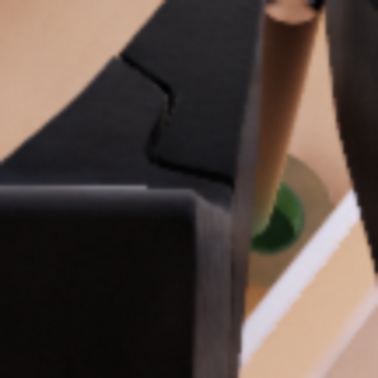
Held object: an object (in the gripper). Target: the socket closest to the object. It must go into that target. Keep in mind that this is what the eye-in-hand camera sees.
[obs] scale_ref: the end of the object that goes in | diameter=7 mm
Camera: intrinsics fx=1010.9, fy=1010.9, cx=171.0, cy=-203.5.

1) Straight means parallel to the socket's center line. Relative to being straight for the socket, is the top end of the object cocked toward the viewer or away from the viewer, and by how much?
Toward the viewer, 6°

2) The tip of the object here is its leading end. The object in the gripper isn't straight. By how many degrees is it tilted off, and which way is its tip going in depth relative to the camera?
6°, tip away from the camera

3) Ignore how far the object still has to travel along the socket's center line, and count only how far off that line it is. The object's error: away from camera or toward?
Toward the camera.

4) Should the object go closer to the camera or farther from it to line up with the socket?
Farther

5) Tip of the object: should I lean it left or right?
Right.

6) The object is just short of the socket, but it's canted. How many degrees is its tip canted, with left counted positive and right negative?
+2°
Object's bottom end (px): x=249, y=218
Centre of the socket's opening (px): x=265, y=214
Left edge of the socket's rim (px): x=230, y=209
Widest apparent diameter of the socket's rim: 72 px
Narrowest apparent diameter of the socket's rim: 67 px
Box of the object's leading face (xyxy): [230, 199, 268, 238]
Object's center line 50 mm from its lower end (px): x=269, y=111
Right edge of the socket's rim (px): x=300, y=220
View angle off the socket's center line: 22°
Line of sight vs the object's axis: 16°
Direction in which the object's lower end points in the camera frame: [0.00, 0.62, 0.78]
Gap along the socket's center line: 2 mm
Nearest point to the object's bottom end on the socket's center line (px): x=265, y=210
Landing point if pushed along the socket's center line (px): x=249, y=222
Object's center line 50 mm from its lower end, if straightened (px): x=263, y=75
